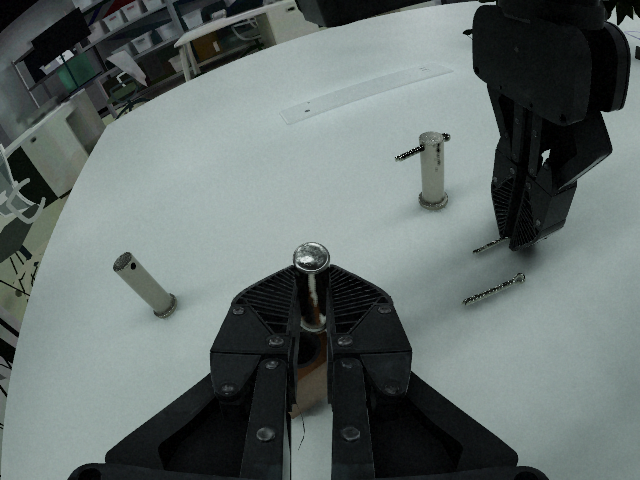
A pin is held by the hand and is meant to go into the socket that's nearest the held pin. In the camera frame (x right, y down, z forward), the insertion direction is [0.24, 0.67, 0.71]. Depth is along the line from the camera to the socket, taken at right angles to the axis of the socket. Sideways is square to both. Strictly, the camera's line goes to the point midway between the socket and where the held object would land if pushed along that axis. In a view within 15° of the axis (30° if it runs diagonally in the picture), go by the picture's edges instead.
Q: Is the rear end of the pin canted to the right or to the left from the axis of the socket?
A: right
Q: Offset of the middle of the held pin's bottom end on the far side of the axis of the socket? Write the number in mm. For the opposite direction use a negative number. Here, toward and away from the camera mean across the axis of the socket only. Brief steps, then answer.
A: Lower end at (314, 319), socket at (299, 347)
Gap along the axis ≈ 6.5 mm
Pushed straight in, it lands at (317, 324)
Its miss has a component of 10.6 px further from the camera
Scale that way ≈ 1.58 px/mm
Offset = 10.6 / 1.58 = 6.7 mm
Answer: 6.7
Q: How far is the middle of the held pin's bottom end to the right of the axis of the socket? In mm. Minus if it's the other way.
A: 15.0
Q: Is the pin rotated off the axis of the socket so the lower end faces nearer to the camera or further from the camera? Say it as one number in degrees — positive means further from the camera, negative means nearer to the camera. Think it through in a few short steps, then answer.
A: Lower end at (314, 319)
50 mm back along its center line: (312, 274)
If it were straight, that would be at (283, 260)
The difference has a component of 22.9 px nearer to the camera
At about 1.84 px/mm, that's 22.9 / 1.84 = 12.4 mm
Its rear end leans asin(12.4 / 50) = 14° that way, so its lower end points further from the camera
Answer: 14
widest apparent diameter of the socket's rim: 36 px
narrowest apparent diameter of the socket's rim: 31 px
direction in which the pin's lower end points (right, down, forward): [0.00, 0.57, 0.83]
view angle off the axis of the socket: 30 degrees
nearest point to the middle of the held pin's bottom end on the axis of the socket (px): (295, 342)
